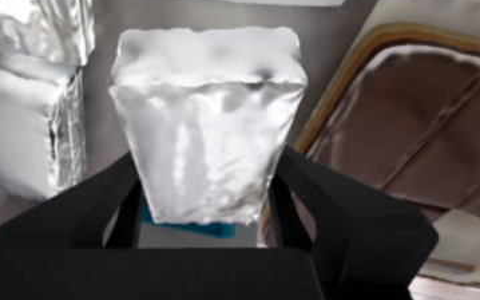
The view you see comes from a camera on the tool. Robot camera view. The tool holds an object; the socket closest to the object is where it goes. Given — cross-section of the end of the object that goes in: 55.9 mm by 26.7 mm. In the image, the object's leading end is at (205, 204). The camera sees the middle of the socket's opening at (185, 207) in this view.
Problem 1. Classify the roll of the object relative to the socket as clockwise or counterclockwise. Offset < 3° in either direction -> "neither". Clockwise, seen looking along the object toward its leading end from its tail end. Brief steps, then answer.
Across its leading end, its midline runs from (155, 204) to (254, 204)
Matched to the socket, that would run from (156, 198) to (254, 210)
So it's rolled about 7° counterclockwise
=> counterclockwise

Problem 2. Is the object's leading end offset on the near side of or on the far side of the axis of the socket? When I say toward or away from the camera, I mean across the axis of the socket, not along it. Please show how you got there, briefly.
Leading end at (205, 204), socket at (185, 207)
Gap along the axis ≈ 24.6 mm
Pushed straight in, it lands at (197, 226)
Its miss has a component of 14.6 px to the near side
Scale that way ≈ 1.41 px/mm
Offset = 14.6 / 1.41 = 10.4 mm
=> near side

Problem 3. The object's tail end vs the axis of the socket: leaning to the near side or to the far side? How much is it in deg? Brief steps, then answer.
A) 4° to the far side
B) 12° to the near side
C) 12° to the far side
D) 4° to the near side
Leading end at (205, 204)
50 mm back along its center line: (206, 155)
If it were straight, that would be at (227, 142)
The difference has a component of 16.9 px to the near side
At about 1.65 px/mm, that's 16.9 / 1.65 = 10.2 mm
Its tail end leans asin(10.2 / 50) = 12° that way, so its leading end points to the far side
=> B

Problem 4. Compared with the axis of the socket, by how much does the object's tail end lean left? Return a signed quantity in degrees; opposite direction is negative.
8

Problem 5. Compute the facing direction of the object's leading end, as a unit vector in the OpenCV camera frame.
[0.00, 0.54, 0.84]
